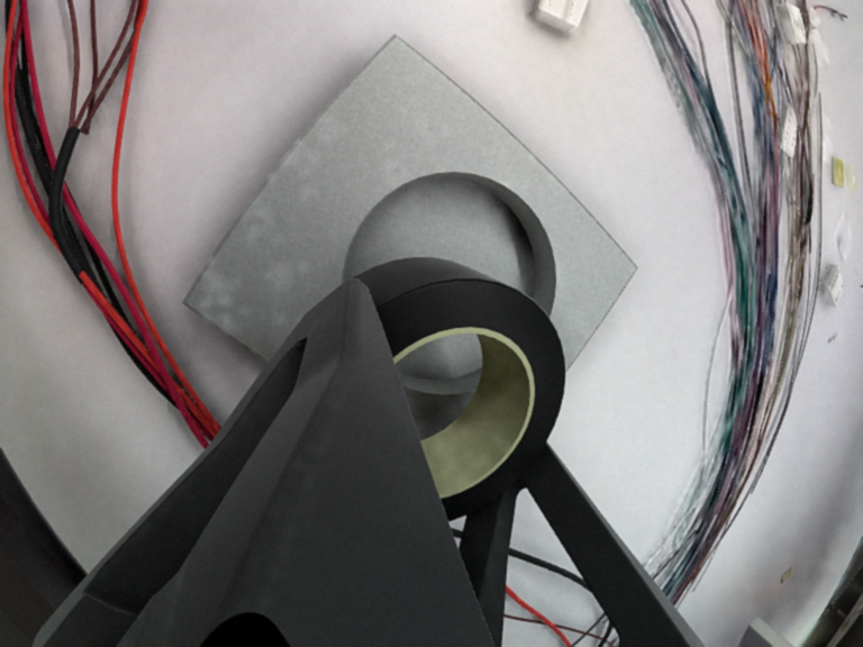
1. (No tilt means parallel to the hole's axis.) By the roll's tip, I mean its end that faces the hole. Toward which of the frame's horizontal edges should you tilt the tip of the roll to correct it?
Toward the bottom edge
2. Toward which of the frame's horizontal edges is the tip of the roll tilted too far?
Toward the top edge
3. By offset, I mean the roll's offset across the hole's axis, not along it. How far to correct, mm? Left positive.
-15.6 mm
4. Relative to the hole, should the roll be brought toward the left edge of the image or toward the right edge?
It should be brought toward the right edge.
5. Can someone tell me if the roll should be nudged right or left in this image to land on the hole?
It should be nudged right.
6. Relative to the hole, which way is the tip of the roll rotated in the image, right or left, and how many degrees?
Left, 8.7 degrees
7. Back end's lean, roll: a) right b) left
a
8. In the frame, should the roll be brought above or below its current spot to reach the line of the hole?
Above
